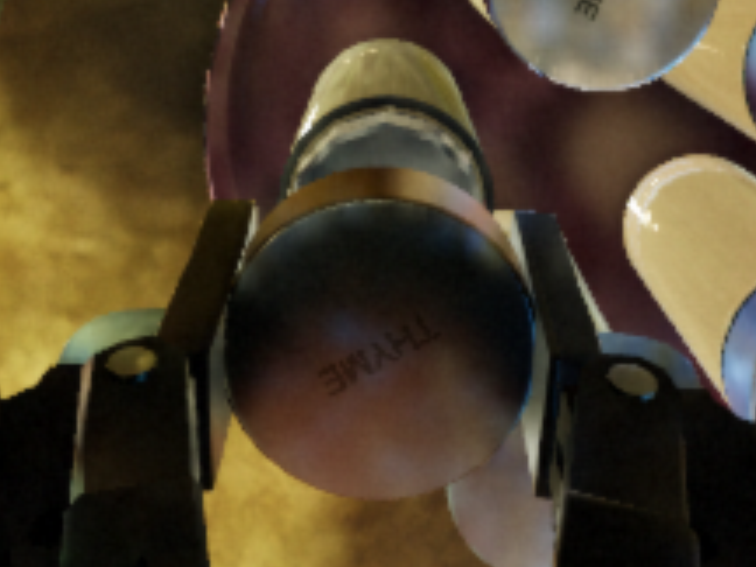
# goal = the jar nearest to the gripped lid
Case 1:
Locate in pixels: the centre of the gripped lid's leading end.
[380, 307]
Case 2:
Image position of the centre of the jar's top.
[386, 222]
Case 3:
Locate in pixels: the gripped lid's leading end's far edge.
[379, 446]
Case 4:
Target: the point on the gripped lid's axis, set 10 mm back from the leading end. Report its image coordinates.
[378, 341]
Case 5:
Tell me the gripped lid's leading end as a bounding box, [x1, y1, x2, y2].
[233, 165, 527, 446]
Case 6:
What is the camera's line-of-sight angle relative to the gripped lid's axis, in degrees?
26
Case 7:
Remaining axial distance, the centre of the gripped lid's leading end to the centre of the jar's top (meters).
0.0358 m
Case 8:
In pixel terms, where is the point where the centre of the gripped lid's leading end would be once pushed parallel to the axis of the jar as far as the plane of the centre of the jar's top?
[381, 222]
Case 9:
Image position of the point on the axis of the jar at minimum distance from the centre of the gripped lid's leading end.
[386, 308]
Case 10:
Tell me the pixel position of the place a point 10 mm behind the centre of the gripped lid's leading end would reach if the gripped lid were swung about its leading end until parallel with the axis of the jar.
[379, 340]
